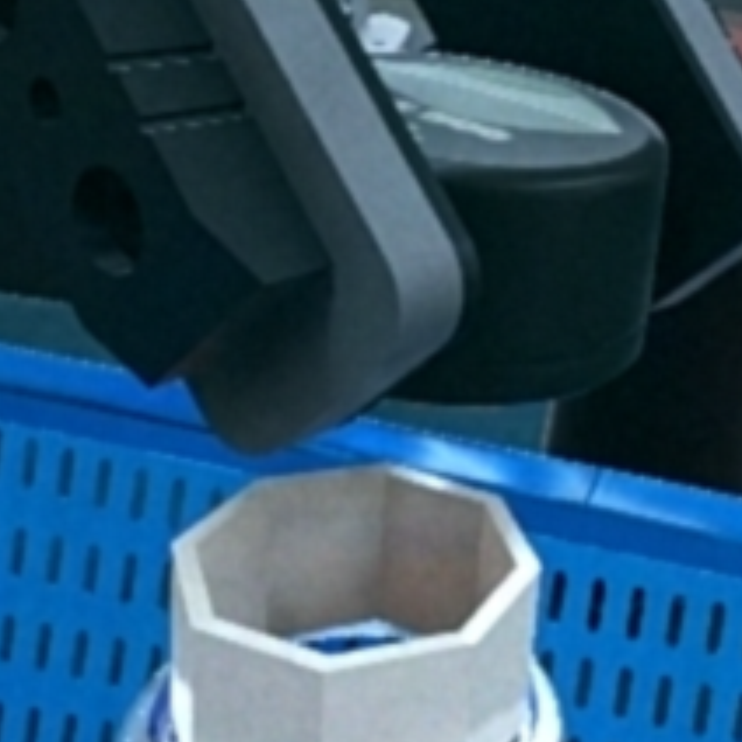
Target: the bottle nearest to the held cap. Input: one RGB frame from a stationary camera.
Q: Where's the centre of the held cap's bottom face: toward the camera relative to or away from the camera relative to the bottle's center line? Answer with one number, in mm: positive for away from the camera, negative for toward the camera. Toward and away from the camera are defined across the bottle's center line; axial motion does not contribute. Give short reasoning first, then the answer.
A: Leading end at (441, 317), bottle at (361, 556)
Gap along the axis ≈ 12.9 mm
Pushed straight on, it lands at (431, 463)
Its miss has a component of 93.5 px away from the camera
Scale that way ≈ 7.38 px/mm
Offset = 93.5 / 7.38 = 12.7 mm
Final answer: 12.7
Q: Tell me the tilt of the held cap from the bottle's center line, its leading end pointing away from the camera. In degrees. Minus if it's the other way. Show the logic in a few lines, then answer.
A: Leading end at (441, 317)
10 mm back along its center line: (457, 194)
If it were straight, that would be at (450, 196)
The difference has a component of 1.9 px away from the camera
At about 5.02 px/mm, that's 1.9 / 5.02 = 0.4 mm
Its top leans asin(0.4 / 10) = 2° that way, so its leading end points toward the camera
Final answer: -2
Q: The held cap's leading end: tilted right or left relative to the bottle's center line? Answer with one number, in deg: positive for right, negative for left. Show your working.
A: Leading end at (441, 317)
10 mm back along its center line: (457, 194)
If it were straight, that would be at (450, 196)
The difference has a component of 7.6 px right
At about 13.92 px/mm, that's 7.6 / 13.92 = 0.5 mm
Its top leans asin(0.5 / 10) = 3° that way, so its leading end points left
Final answer: -3
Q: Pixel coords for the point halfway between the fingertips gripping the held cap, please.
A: (514, 242)
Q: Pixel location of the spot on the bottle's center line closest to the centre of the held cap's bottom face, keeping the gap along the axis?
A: (369, 396)
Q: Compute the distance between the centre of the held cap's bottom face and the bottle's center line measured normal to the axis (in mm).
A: 13.5 mm
